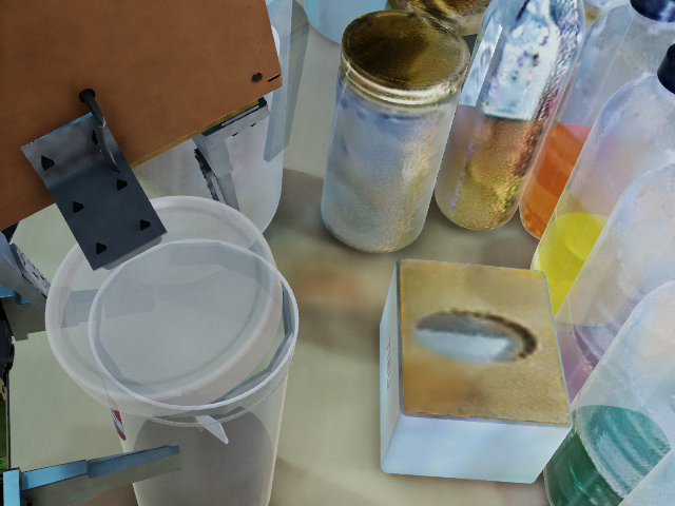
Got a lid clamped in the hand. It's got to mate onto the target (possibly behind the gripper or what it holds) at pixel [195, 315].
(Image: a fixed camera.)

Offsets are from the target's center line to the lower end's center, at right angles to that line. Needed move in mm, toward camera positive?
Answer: -8.2 mm

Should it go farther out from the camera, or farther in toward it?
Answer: Farther out from the camera, 8.2 mm.

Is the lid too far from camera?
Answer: No

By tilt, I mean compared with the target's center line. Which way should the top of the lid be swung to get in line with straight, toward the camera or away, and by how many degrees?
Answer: Away from the camera, 5°

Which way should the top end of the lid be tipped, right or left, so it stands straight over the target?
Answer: It should be tipped right.

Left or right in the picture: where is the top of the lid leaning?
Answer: Left

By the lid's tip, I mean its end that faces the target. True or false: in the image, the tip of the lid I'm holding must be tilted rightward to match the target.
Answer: False

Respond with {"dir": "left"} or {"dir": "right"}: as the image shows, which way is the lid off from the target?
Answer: {"dir": "left"}
